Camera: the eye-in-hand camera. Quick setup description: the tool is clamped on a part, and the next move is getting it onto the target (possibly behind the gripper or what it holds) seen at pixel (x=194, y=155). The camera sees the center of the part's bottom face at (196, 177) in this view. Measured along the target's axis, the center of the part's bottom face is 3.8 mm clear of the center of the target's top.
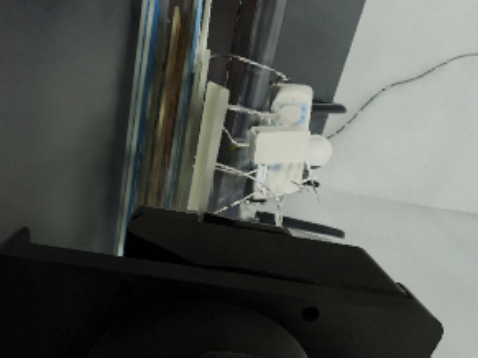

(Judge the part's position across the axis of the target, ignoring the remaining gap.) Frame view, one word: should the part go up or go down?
up

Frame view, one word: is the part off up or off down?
down

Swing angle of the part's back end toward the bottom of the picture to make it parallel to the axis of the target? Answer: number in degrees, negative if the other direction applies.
0.3

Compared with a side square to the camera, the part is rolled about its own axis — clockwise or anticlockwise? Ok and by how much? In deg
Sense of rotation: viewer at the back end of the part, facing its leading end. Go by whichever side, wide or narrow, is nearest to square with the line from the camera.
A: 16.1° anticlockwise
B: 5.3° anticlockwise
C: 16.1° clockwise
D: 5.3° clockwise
A

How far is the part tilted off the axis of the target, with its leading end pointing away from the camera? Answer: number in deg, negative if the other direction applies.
-0.5

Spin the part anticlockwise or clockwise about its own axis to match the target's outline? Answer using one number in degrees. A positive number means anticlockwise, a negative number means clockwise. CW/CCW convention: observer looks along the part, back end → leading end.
-17.3
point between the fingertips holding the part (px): (197, 223)
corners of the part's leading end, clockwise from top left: (208, 81), (219, 87), (176, 337), (187, 211)
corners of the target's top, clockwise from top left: (212, 49), (183, 234), (184, 212), (200, 109)
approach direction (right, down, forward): [-0.99, -0.15, -0.04]
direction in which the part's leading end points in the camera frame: [-0.99, -0.15, -0.05]
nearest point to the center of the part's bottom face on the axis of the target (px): (199, 156)
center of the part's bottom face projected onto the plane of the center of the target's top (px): (191, 176)
